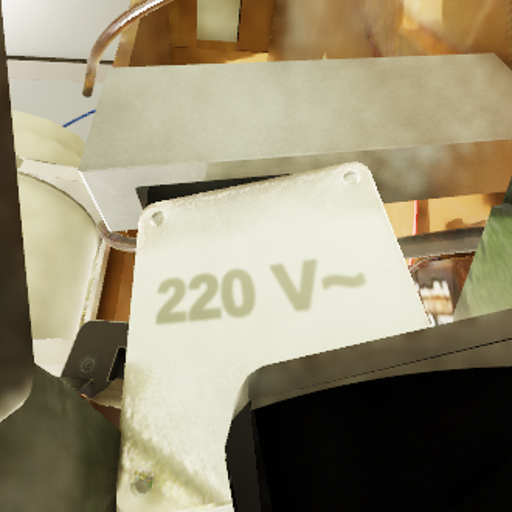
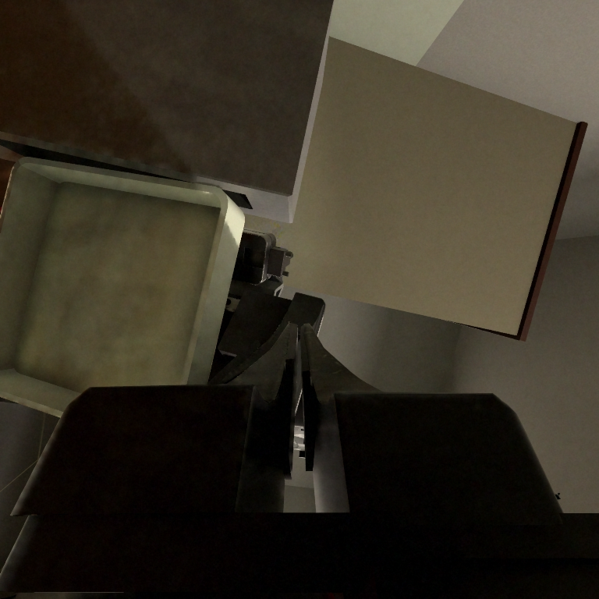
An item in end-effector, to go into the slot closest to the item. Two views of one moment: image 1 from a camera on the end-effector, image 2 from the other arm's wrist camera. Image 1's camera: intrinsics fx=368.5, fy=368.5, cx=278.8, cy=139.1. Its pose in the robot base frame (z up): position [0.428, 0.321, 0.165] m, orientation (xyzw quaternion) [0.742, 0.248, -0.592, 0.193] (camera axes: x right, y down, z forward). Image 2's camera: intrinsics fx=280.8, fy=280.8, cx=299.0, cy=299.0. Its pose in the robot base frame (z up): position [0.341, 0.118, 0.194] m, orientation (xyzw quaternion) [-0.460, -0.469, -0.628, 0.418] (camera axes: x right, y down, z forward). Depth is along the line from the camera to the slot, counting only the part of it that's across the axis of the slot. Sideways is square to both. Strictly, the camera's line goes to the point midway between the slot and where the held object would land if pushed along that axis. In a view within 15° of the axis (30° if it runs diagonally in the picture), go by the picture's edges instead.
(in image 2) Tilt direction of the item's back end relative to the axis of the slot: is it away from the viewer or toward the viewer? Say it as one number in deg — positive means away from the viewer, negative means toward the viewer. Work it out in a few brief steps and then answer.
If it were straight, the item would be seen about 79° from end-on
It's seen about 76° from end-on
Its back end leans 79 - 76 = 3° toward the viewer, so its leading end points away from the viewer
So: -3

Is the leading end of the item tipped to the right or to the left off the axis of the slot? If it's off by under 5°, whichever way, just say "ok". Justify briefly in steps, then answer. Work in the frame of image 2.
Leading end at (133, 181)
50 mm back along its center line: (99, 323)
If it were straight, that would be at (107, 322)
The difference has a component of 7.6 px to the left
At about 3.49 px/mm, that's 7.6 / 3.49 = 2.2 mm
Its back end leans asin(2.2 / 50) = 3° that way, so its leading end points to the right
So: ok

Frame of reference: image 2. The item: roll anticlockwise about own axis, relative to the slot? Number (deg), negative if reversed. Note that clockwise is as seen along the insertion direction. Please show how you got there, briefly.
Across its leading end, its midline runs from (43, 167) to (236, 198)
Matched to the slot, that would run from (21, 155) to (242, 207)
So it's rolled about 11° anticlockwise
So: 11
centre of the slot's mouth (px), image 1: (257, 191)
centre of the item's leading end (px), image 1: (256, 192)
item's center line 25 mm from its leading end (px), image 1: (265, 258)
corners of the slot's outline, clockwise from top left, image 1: (134, 186), (369, 166), (359, 195), (145, 216)
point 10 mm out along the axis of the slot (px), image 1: (260, 214)
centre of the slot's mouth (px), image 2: (129, 175)
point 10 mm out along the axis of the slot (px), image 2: (124, 205)
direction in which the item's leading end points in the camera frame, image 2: [0.22, -0.98, 0.02]
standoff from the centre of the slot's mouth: 1.4 mm
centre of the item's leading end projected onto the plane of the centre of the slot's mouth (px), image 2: (134, 178)
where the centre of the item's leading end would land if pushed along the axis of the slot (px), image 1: (255, 189)

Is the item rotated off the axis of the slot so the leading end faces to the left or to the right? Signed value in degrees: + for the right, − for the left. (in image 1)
0

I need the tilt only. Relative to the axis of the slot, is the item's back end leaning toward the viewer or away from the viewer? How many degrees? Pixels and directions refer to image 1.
away, 4°

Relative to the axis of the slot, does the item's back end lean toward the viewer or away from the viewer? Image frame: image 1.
away
